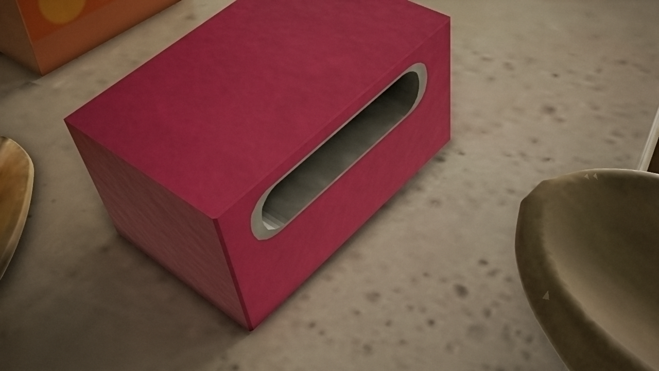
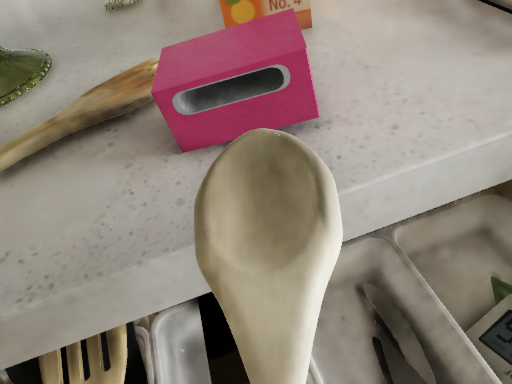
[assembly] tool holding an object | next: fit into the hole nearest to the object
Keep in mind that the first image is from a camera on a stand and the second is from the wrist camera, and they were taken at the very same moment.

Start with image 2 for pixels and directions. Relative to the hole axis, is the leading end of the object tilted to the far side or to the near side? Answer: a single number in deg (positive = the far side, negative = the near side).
-11.4
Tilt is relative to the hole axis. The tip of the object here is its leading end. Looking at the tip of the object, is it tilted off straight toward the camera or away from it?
Toward
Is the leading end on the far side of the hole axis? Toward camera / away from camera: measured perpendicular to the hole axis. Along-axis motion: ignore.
No
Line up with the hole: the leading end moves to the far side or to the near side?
Far side
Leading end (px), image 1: (529, 194)
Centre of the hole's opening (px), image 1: (346, 147)
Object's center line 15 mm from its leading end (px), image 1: (589, 236)
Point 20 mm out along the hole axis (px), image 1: (415, 184)
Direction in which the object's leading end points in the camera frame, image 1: [-0.72, -0.57, 0.38]
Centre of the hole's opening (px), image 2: (230, 90)
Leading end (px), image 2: (256, 132)
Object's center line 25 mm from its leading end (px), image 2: (261, 179)
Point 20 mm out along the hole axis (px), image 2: (231, 112)
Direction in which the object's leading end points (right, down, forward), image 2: [-0.07, -0.82, 0.56]
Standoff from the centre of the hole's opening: 41 mm
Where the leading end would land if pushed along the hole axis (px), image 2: (251, 84)
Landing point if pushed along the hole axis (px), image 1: (376, 118)
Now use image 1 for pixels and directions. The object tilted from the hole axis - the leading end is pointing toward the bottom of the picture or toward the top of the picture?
Up
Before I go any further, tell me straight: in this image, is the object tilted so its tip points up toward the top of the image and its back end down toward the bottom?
Yes
